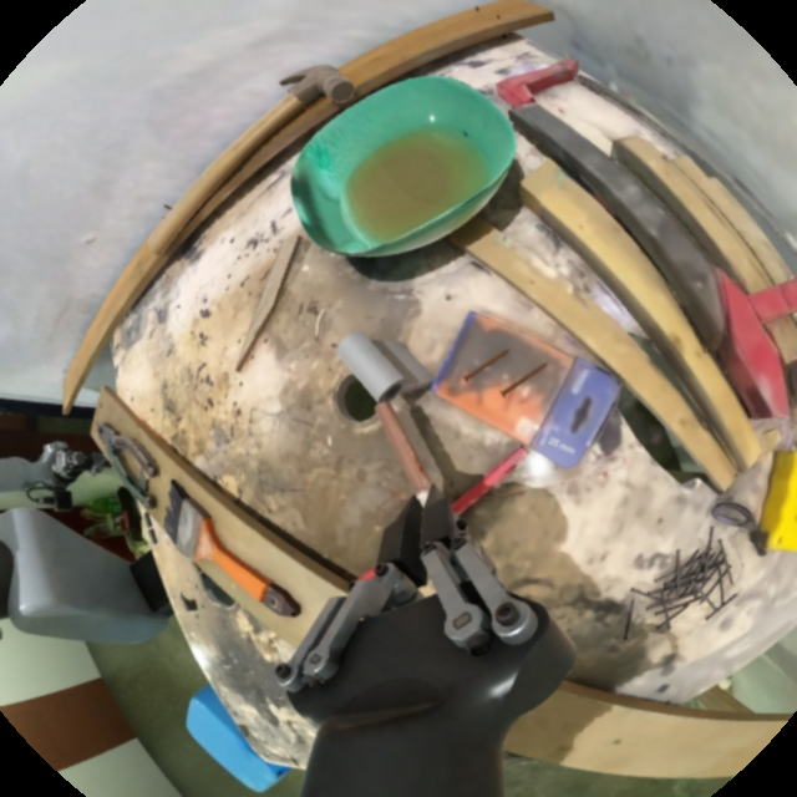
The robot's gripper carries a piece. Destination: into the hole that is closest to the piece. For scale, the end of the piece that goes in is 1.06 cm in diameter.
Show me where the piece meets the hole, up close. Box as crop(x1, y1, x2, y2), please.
crop(320, 340, 450, 470)
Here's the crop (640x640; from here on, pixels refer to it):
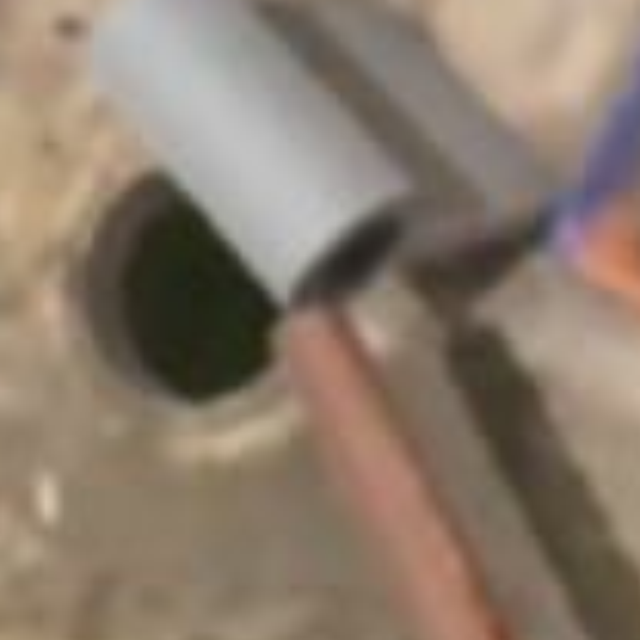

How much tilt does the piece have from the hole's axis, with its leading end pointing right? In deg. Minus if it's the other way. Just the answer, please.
+13

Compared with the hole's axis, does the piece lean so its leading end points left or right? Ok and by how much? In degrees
right, 13°

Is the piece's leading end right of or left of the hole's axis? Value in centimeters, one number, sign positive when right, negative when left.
-1.0

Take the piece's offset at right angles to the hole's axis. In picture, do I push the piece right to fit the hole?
Yes

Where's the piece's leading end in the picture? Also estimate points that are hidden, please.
(305, 319)

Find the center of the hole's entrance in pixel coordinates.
(360, 256)

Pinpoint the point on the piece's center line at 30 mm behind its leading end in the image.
(418, 545)

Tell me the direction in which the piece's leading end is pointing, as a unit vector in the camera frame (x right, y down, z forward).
[-0.44, -0.84, 0.33]

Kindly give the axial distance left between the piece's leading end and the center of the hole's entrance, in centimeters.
0.2 cm

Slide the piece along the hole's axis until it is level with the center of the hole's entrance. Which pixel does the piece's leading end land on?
(294, 306)
